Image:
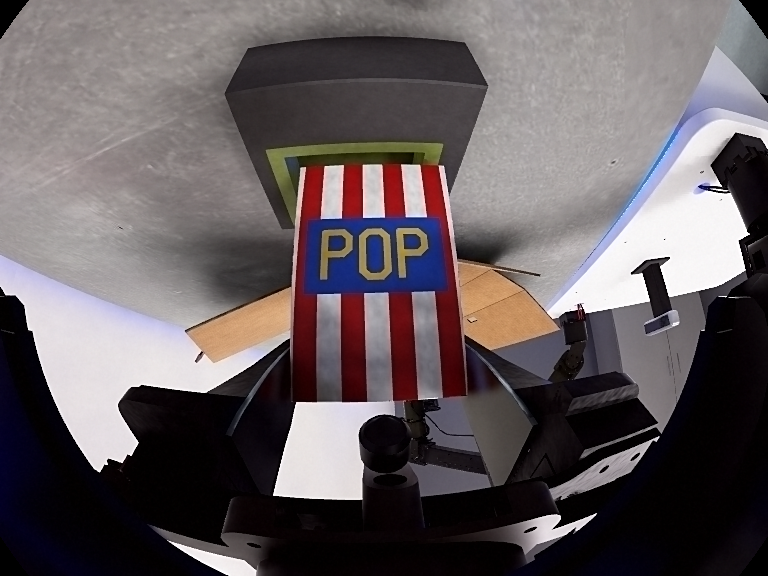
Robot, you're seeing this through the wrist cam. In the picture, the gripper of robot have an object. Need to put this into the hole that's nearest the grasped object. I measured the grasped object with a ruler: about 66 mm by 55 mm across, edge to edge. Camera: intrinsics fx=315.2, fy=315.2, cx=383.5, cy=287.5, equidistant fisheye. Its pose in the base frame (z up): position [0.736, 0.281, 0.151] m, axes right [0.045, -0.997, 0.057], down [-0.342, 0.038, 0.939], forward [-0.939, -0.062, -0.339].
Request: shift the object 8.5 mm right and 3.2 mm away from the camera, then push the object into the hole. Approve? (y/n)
No. That move goes the wrong way. Move the object 8.5 mm left and 3.2 mm away from the camera. Then guide it straight in.
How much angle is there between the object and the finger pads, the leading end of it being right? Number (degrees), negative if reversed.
0
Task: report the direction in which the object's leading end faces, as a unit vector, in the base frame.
[0.00, -0.02, -1.00]
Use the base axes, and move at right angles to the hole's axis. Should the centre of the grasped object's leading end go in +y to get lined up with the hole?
Yes
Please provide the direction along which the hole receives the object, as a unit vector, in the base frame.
[0.00, 0.00, -1.00]
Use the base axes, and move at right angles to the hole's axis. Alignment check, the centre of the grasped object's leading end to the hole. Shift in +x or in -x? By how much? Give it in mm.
-x, 3.3 mm
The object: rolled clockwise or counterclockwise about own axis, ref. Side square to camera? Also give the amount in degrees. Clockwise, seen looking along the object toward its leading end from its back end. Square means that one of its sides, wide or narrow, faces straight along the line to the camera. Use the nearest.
Clockwise, 1°
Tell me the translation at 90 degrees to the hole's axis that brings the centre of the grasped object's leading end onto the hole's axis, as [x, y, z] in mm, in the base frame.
[-3.3, 8.4, 0.0]
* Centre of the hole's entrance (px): (355, 188)
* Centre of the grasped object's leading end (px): (372, 199)
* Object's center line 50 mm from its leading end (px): (374, 289)
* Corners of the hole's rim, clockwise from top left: (284, 157), (425, 152), (411, 215), (303, 219)
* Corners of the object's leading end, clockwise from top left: (300, 167), (444, 165), (426, 225), (317, 227)
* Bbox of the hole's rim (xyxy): [284, 152, 425, 219]
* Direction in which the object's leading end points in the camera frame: [-0.04, -0.94, 0.34]
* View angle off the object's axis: 54°
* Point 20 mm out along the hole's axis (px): (356, 219)
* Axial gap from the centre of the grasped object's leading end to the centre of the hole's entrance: 9.9 mm
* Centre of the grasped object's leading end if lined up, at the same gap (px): (356, 203)
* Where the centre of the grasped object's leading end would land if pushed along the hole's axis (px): (371, 184)
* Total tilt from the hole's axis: 1°
